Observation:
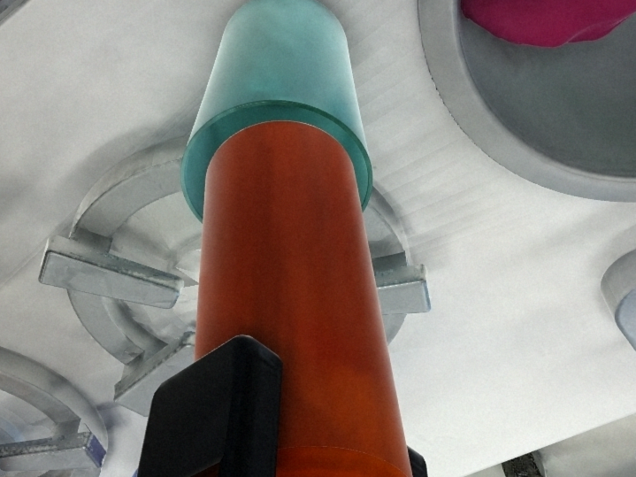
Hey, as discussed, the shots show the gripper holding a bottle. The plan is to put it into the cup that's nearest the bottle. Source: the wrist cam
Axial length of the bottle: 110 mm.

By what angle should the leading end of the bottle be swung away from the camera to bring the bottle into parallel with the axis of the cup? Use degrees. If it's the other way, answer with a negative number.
-1
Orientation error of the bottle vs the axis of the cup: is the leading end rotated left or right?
Left
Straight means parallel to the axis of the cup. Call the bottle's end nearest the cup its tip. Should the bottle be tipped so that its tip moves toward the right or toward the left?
Its tip should move toward the right.
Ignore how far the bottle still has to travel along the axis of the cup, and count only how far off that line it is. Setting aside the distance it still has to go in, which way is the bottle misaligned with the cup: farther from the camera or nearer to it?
Nearer
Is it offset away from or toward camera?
Toward
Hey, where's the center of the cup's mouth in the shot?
(276, 183)
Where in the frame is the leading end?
(280, 180)
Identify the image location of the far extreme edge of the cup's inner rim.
(272, 251)
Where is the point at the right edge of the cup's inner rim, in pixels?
(367, 189)
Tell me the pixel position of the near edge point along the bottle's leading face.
(284, 117)
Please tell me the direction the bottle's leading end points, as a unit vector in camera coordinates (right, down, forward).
[-0.07, -0.64, 0.76]
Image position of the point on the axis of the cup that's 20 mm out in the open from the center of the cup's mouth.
(273, 237)
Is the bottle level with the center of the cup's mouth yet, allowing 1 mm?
No
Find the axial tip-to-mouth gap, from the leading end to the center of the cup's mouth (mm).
10.8 mm
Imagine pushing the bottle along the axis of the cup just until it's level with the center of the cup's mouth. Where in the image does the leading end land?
(282, 152)
